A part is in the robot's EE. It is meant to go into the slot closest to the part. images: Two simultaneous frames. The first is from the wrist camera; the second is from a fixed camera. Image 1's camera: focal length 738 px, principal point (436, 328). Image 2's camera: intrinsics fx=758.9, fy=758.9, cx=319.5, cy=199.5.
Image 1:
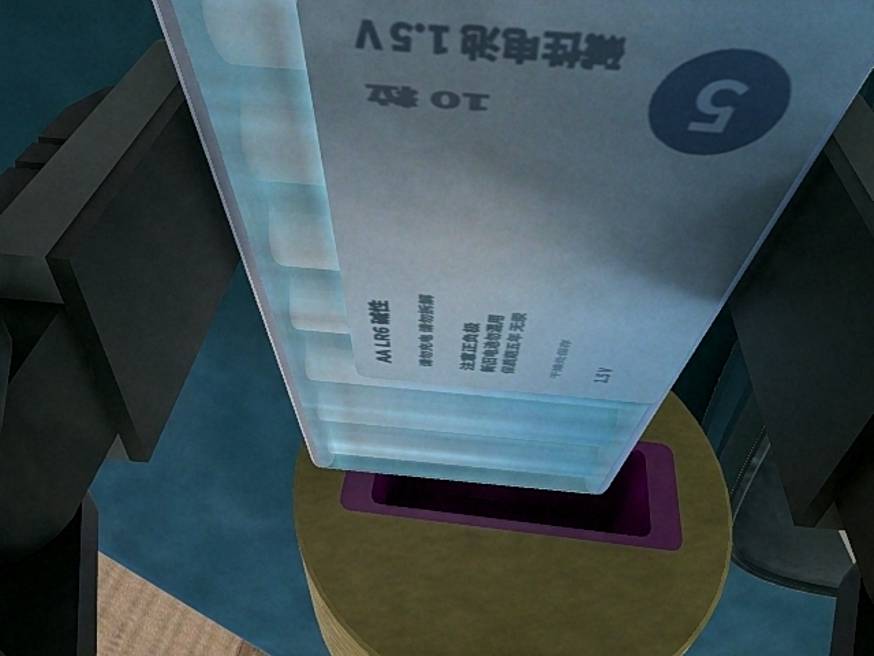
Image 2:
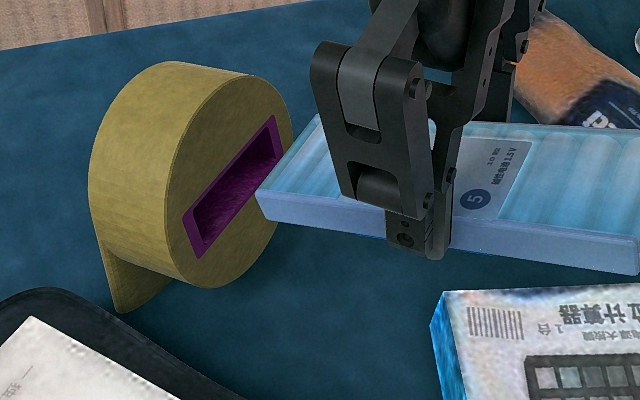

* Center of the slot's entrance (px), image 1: (511, 475)
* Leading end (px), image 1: (460, 444)
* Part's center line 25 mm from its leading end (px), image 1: (467, 385)
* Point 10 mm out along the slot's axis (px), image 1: (517, 451)
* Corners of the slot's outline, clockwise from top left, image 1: (385, 419), (644, 449), (651, 538), (369, 502)
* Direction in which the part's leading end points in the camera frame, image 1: [-0.01, 0.51, 0.86]
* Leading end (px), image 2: (291, 164)
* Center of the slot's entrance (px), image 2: (237, 184)
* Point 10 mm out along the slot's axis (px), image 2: (256, 189)
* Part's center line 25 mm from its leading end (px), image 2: (340, 168)
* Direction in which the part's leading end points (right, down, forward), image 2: [-0.82, -0.10, 0.56]
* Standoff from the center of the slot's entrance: 22 mm
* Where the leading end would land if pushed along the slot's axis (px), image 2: (247, 153)
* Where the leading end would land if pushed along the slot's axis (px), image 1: (454, 500)
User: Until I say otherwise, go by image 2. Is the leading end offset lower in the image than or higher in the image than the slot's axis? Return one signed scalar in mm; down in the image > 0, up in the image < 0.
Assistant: -14
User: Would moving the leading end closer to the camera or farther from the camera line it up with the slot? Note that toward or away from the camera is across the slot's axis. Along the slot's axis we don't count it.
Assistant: Closer
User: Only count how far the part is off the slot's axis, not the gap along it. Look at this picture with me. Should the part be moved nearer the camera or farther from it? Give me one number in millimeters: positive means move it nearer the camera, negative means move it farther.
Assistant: +2 mm
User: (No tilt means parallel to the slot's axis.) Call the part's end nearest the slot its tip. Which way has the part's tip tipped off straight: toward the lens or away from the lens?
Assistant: Away from the lens, by 8°.
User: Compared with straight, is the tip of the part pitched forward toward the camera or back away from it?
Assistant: The tip is pitched back away from the camera.
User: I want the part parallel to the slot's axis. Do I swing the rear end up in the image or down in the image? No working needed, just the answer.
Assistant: Down
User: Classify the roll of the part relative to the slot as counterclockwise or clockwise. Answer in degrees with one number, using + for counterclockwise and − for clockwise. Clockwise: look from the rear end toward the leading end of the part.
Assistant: 1
